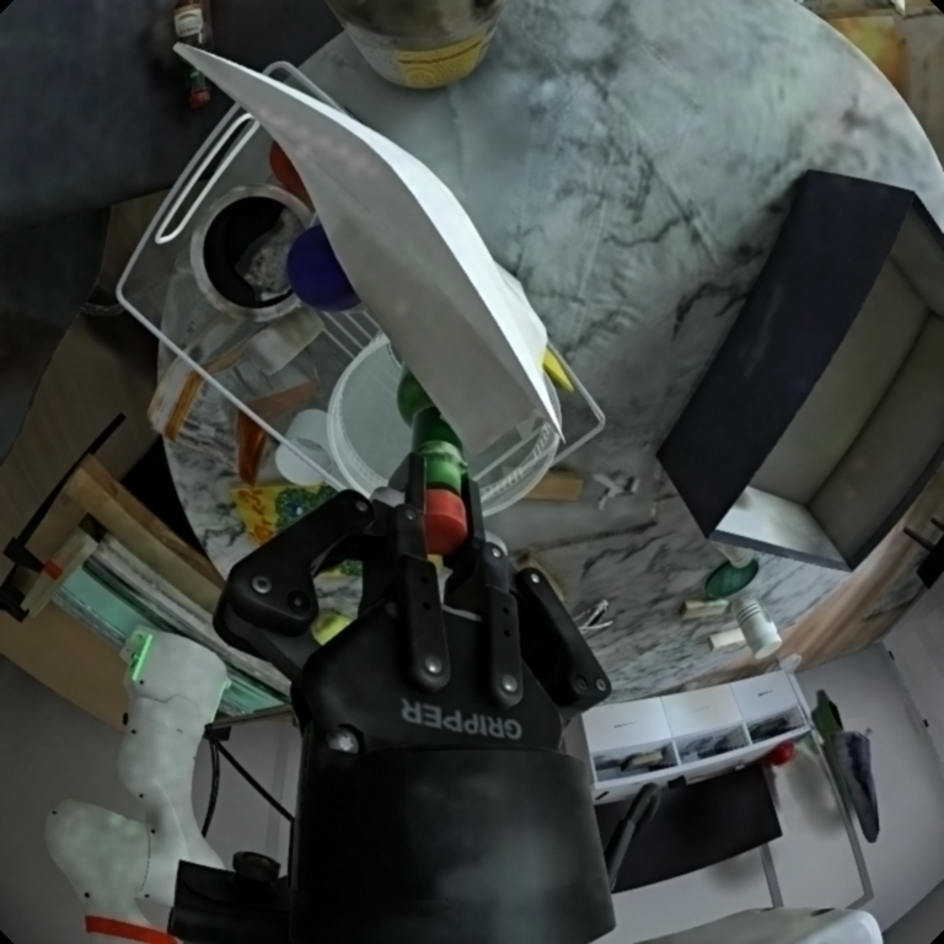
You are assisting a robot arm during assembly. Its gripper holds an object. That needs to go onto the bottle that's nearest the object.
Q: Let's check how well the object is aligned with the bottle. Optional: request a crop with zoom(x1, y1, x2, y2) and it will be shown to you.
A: zoom(370, 410, 500, 540)
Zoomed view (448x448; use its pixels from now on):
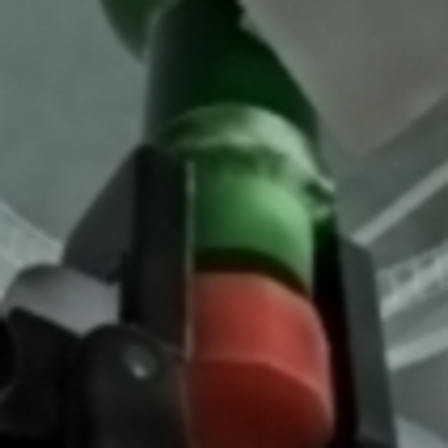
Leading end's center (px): [226, 346]
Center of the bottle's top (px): [228, 312]
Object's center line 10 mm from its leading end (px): [227, 406]
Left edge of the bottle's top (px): [142, 312]
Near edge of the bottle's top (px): [228, 245]
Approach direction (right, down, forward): [-0.06, -0.61, 0.79]
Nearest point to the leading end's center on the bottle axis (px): [228, 336]
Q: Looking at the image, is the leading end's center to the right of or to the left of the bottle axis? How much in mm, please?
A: 0.2 mm left
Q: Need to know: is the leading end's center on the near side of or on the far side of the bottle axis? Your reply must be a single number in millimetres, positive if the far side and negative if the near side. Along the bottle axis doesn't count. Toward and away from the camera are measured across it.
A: +1.6
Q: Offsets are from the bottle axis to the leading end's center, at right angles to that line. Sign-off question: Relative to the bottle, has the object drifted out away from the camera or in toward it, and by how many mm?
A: Out away from the camera, 1.6 mm
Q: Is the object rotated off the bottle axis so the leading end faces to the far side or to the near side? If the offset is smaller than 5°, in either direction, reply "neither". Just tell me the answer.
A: neither
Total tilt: 1°
